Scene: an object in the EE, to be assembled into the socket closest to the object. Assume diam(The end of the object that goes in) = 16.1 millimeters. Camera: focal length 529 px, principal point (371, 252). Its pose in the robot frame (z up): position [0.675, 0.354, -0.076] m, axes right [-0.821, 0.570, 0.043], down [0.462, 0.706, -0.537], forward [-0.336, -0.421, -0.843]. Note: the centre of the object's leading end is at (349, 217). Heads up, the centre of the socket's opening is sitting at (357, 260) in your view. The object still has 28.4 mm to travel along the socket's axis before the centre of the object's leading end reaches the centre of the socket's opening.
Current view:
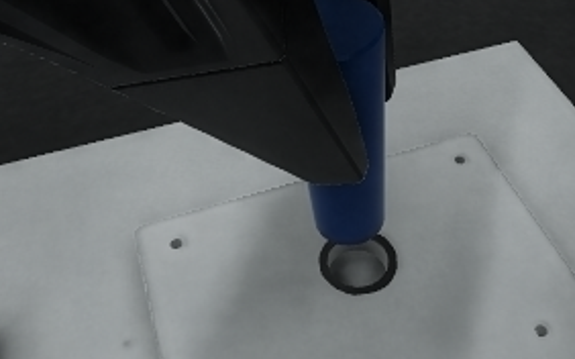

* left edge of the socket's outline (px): (327, 259)
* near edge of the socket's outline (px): (357, 287)
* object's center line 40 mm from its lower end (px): (334, 77)
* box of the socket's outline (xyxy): [327, 235, 388, 286]
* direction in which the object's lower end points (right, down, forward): [0.03, 0.51, 0.86]
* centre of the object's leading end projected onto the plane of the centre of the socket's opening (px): (348, 278)
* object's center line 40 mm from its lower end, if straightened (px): (352, 73)

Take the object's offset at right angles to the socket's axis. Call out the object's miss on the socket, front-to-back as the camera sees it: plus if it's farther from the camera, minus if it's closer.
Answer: -6.1 mm

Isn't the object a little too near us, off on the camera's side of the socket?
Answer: Yes

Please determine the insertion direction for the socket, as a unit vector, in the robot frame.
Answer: [0.00, 0.00, -1.00]

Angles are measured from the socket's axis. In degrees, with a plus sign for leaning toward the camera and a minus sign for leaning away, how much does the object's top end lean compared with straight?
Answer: +2°

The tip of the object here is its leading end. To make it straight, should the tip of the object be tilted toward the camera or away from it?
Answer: The tip should be tilted 2° toward the camera.

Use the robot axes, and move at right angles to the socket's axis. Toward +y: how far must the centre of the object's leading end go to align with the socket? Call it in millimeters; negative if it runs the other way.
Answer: -3.6

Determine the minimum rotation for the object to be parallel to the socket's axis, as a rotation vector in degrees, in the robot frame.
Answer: [-1, -4, 0]
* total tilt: 4 deg
